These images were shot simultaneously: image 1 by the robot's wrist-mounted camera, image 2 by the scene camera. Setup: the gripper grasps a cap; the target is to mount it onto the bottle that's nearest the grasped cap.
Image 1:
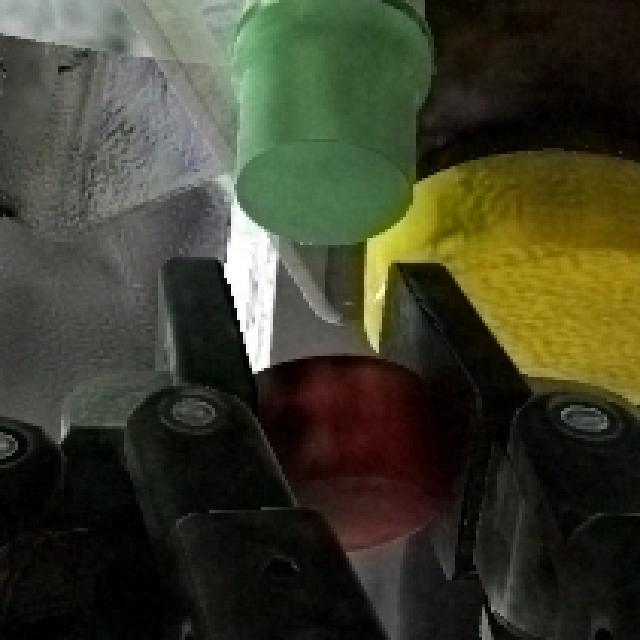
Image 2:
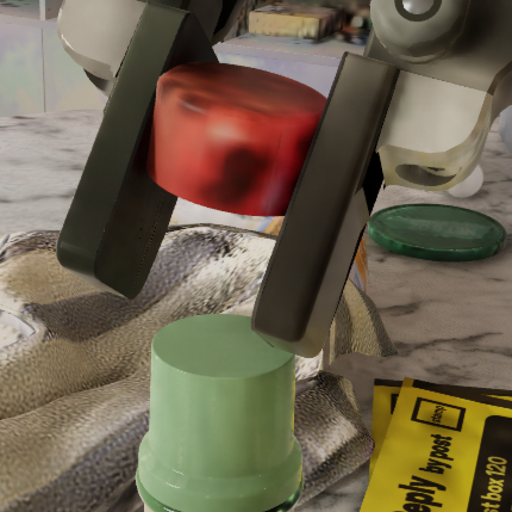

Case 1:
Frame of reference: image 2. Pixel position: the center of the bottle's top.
[224, 343]
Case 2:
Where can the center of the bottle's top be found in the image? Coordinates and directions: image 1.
[322, 195]
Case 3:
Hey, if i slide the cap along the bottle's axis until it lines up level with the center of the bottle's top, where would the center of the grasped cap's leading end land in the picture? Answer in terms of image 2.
[226, 355]
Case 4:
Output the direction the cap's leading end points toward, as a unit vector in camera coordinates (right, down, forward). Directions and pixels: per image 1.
[-0.03, -0.80, 0.60]
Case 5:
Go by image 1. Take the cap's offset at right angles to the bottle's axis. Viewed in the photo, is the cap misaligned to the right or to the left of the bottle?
Right
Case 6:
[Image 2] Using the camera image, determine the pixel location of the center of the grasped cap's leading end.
[231, 181]
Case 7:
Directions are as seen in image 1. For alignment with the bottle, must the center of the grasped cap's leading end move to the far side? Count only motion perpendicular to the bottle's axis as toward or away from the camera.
no
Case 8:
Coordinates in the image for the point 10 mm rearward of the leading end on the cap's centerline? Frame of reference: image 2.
[246, 111]
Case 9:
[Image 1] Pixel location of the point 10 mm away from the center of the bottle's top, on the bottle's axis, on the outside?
[318, 263]
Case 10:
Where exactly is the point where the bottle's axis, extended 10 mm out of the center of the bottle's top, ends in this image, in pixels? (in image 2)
[225, 281]
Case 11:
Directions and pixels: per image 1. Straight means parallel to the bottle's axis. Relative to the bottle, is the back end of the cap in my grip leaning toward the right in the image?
Yes
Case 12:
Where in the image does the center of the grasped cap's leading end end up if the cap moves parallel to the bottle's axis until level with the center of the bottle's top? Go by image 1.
[330, 214]
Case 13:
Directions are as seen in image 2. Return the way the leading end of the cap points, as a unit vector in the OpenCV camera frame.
[-0.20, 0.88, 0.43]
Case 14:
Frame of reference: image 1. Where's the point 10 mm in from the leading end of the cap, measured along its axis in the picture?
[331, 488]
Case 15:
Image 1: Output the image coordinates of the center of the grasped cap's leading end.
[319, 406]
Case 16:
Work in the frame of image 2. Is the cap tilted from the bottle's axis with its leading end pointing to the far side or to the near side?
far side
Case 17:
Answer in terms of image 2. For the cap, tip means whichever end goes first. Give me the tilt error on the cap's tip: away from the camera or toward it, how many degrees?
Away from the camera, 3°
